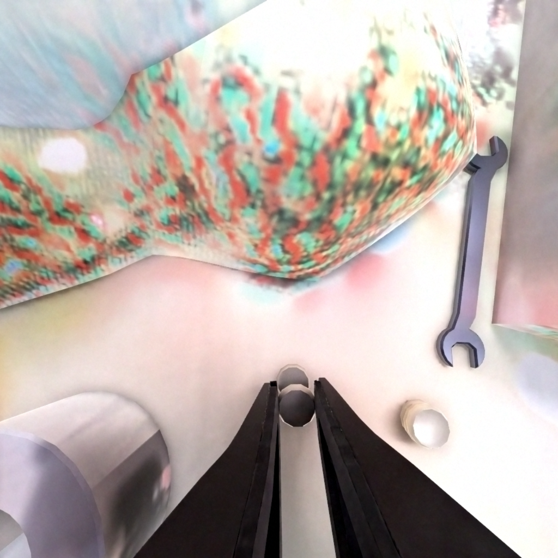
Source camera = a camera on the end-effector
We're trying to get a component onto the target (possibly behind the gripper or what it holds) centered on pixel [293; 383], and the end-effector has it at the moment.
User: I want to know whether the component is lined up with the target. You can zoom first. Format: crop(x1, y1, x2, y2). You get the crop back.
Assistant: crop(230, 320, 350, 440)
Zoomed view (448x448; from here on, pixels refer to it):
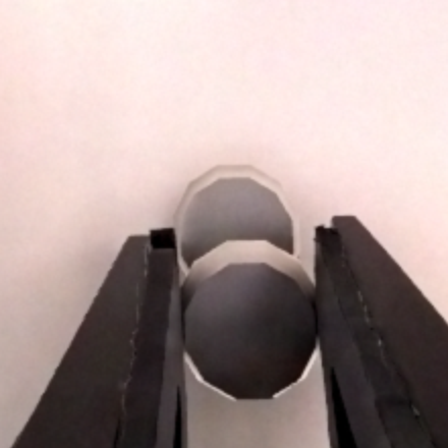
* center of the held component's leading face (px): (247, 309)
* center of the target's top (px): (236, 237)
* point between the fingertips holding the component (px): (246, 273)
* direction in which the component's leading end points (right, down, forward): [0.03, 0.07, 1.00]
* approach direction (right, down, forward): [0.03, 0.18, 0.98]
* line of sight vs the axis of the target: 15°
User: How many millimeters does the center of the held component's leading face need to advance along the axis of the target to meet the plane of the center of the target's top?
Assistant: Can't tell exactly from nearly end-on: roughly 0 to 13 mm. A look from the side would help.
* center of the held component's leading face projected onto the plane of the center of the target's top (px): (244, 284)
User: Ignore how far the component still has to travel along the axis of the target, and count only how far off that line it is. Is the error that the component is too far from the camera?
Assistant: Yes
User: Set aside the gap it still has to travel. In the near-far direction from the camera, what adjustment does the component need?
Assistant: Move it nearer the camera.
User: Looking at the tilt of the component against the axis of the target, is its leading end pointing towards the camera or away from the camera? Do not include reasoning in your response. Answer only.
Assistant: towards
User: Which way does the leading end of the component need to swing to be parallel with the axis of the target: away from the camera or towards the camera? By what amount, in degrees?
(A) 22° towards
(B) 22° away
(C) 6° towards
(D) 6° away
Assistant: D
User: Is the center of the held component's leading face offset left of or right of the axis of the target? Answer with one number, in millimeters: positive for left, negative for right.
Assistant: 0
